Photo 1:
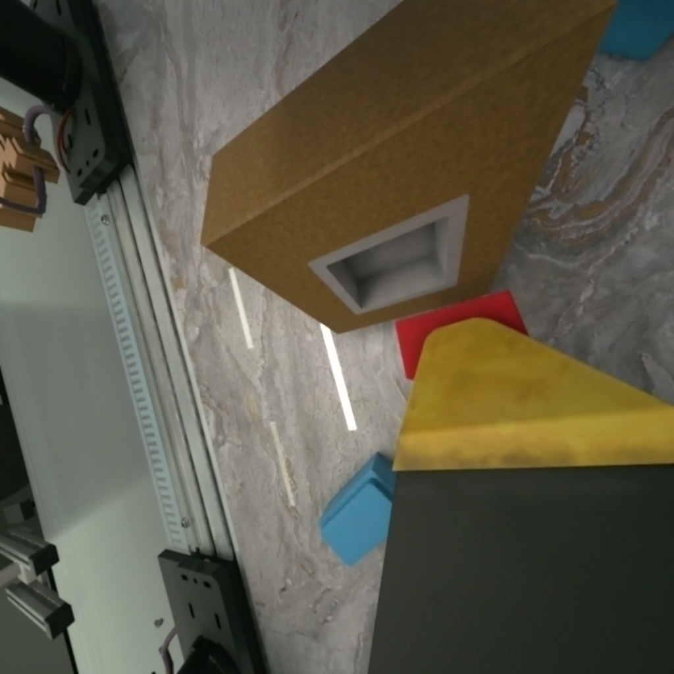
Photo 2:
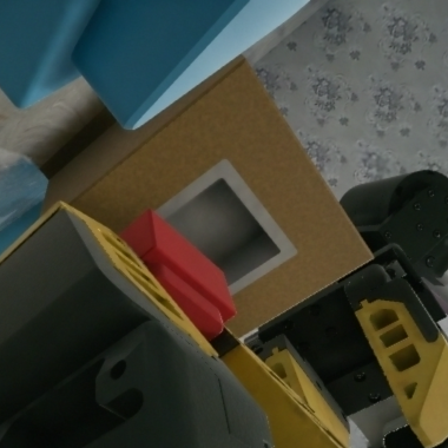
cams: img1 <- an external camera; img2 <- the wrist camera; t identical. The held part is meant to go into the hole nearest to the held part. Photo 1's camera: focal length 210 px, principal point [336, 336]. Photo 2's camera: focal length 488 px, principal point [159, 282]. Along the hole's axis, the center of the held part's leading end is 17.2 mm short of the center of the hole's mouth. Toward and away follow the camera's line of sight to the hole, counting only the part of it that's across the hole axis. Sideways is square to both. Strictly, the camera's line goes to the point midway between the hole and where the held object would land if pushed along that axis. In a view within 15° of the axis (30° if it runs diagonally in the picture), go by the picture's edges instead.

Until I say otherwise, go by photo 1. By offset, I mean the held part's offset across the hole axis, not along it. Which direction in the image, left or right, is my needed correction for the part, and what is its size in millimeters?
Left, 13.7 mm
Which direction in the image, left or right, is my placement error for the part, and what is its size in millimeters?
Right, 13.7 mm
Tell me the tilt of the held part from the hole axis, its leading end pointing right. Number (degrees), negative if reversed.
1
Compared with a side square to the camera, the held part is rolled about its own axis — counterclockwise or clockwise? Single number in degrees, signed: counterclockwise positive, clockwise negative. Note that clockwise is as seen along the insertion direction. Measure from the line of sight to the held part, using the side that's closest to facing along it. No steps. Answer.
-1
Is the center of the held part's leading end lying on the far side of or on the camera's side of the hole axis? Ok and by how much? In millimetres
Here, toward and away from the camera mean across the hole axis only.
far side, 15.1 mm
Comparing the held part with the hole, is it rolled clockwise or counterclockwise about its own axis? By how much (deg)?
counterclockwise, 5°
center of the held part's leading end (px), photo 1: [448, 322]
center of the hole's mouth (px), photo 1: [392, 276]
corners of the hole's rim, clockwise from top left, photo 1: [324, 266], [449, 215], [445, 283], [361, 309]
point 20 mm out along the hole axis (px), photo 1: [404, 327]
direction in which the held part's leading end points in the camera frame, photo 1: [-0.09, -0.94, 0.34]
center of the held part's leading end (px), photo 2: [148, 275]
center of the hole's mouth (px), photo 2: [207, 248]
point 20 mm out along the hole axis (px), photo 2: [218, 284]
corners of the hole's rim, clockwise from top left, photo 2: [131, 244], [222, 176], [281, 251], [196, 307]
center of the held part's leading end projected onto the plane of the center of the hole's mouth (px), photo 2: [145, 244]
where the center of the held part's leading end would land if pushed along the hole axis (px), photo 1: [436, 282]
